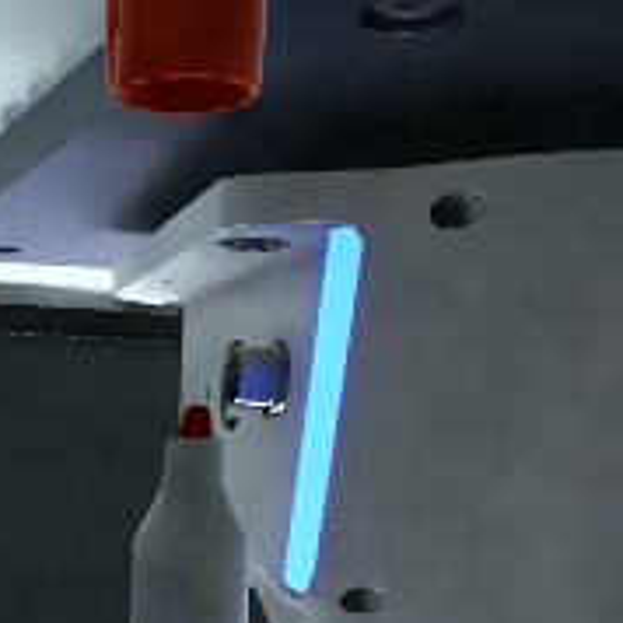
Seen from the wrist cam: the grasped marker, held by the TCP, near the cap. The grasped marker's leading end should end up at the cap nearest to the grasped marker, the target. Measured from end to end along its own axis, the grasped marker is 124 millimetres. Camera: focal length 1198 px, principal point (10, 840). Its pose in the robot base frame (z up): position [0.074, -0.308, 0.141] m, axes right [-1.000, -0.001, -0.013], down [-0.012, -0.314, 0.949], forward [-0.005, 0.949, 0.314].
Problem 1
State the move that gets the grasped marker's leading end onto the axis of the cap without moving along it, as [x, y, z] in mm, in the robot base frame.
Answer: [2.6, 5.4, 0.0]
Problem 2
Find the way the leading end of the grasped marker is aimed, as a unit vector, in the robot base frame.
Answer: [0.01, 0.08, -1.00]
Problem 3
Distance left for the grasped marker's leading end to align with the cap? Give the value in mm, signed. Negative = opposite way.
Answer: 3.3
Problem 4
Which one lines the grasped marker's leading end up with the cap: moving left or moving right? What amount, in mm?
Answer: Left, 3.3 mm
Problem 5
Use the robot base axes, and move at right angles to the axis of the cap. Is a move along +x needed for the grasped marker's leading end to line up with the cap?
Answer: Yes
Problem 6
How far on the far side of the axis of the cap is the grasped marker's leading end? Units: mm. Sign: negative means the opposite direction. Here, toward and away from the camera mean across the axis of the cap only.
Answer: -5.0
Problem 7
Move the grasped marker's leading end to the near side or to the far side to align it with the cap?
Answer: Far side
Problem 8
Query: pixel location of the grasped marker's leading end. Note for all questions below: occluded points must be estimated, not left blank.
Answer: (197, 404)
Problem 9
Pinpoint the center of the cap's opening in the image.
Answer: (185, 94)
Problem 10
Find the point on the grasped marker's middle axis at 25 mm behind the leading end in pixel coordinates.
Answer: (188, 614)
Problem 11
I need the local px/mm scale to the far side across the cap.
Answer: 2.4
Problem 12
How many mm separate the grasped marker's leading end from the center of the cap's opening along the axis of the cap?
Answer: 34.0 mm
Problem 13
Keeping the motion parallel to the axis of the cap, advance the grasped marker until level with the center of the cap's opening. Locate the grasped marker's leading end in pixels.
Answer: (216, 81)
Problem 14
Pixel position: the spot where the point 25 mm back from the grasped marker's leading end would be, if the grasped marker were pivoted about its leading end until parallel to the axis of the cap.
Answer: (185, 613)
